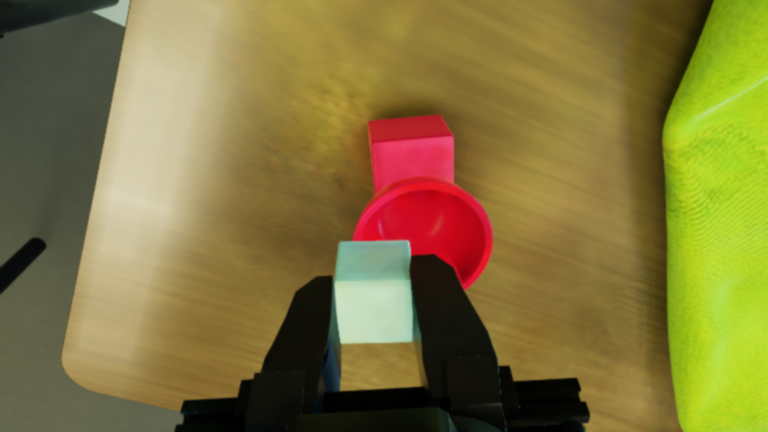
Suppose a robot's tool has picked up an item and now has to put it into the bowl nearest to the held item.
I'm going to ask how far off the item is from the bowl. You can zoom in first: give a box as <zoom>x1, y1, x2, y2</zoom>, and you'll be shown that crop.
<zoom>170, 92, 510, 432</zoom>
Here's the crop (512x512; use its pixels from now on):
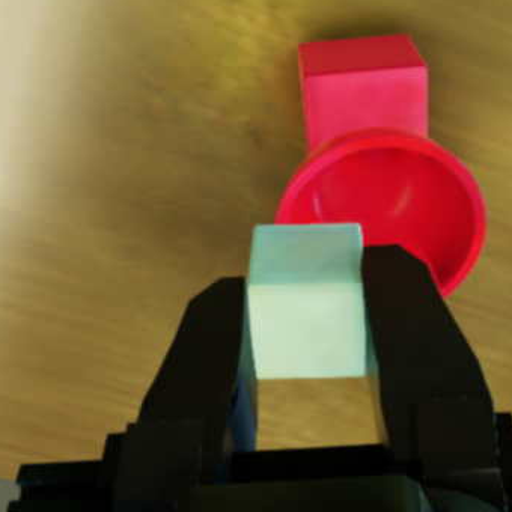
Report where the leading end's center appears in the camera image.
(308, 268)
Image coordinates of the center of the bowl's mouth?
(381, 234)
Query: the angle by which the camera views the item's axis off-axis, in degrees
33.5°
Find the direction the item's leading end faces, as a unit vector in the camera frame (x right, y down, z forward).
[-0.01, -0.46, 0.89]
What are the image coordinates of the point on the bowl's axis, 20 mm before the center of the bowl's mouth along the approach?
(395, 286)
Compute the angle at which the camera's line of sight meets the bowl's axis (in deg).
31.7°
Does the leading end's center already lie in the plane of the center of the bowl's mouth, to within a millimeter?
yes
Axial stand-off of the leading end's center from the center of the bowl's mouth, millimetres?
1 mm
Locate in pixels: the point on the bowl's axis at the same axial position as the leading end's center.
(382, 237)
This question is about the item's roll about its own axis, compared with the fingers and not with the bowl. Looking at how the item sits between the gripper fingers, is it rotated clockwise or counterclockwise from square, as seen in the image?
Clockwise
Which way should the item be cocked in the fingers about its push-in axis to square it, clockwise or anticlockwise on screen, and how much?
anticlockwise, 3.1°
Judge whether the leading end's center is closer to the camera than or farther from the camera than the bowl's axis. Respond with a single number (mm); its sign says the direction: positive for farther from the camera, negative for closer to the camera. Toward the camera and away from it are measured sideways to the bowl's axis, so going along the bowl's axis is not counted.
4
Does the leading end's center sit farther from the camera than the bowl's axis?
yes
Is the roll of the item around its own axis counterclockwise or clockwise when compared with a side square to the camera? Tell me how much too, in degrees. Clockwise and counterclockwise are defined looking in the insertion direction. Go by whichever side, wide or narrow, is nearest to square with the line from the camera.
counterclockwise, 1.6°
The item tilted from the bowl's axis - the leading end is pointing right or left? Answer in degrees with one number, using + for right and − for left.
3.5
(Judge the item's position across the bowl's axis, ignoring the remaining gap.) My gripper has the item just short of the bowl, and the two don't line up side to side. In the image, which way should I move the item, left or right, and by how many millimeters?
Right, 17 mm
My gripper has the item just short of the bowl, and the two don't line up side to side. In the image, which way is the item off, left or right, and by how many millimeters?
Left, 17 mm
